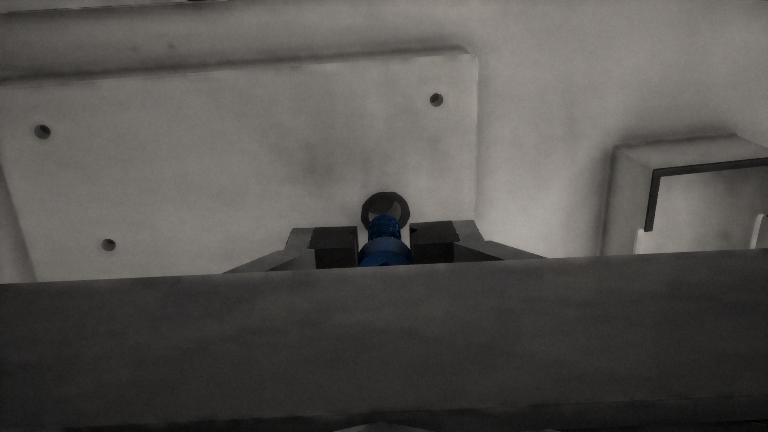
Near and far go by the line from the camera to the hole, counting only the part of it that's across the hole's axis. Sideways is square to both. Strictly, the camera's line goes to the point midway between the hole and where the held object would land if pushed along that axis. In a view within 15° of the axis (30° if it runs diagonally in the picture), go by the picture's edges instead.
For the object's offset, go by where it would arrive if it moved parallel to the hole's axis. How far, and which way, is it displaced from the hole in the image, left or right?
2 mm left
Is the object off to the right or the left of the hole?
It's off to the left.
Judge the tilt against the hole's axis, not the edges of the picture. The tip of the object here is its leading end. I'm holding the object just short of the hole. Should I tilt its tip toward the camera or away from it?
Toward the camera.
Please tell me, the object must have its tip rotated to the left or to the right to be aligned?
To the left.
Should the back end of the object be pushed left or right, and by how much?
Right, 7.8°
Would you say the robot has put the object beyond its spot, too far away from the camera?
Yes
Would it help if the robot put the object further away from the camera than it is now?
No
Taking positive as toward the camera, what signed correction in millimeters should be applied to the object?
+2 mm
